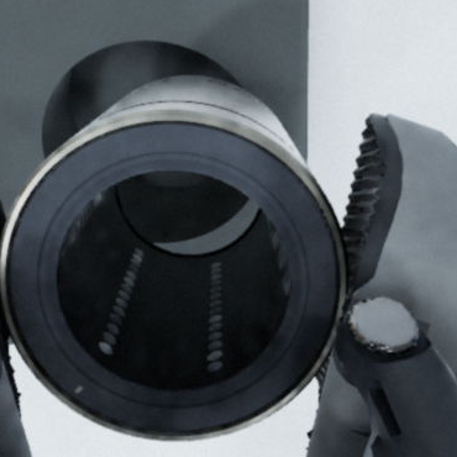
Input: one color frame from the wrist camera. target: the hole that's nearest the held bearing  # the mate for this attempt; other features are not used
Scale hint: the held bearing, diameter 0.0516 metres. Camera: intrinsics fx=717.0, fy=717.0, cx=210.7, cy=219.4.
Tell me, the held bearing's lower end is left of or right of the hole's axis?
right
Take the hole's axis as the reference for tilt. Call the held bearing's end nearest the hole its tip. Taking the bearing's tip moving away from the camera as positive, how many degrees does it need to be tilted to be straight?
-17°
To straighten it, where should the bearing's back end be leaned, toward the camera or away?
It should be leaned away from the camera.
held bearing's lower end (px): (190, 184)
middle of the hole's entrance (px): (152, 150)
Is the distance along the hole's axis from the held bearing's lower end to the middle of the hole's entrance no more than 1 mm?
no
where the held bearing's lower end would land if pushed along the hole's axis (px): (194, 159)
